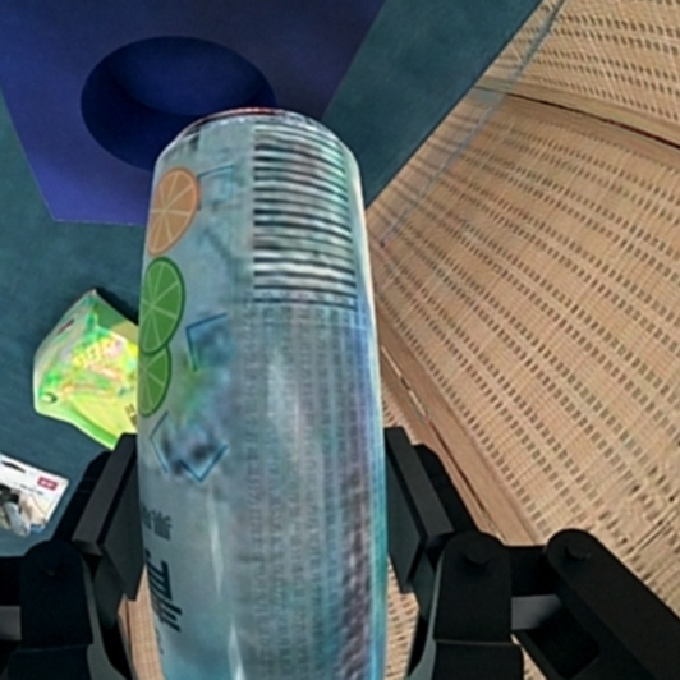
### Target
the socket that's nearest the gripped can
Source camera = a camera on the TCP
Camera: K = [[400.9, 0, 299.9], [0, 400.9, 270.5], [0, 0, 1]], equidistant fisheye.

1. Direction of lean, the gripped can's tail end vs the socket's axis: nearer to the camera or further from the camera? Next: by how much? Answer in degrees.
further, 4 deg
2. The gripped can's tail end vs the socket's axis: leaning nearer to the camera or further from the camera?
further
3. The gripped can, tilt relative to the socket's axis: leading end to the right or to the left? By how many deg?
0 deg
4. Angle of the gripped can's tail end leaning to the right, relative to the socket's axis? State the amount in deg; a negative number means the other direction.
0
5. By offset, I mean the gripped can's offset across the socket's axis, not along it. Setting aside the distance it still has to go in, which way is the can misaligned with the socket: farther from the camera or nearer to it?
Farther
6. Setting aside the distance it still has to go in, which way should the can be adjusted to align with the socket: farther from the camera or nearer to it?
Nearer
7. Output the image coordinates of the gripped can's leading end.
(256, 165)
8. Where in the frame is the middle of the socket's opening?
(177, 117)
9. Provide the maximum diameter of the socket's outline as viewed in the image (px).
197 px
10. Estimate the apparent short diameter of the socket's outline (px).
138 px
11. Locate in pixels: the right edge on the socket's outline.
(275, 124)
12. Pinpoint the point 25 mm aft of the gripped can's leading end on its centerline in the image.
(256, 248)
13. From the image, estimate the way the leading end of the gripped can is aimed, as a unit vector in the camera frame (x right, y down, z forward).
[-0.04, -0.95, 0.32]
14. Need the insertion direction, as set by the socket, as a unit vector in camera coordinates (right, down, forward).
[-0.06, -0.92, 0.38]
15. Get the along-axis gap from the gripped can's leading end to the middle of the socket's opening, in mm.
15 mm
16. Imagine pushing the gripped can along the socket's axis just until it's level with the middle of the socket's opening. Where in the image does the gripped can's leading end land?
(256, 126)
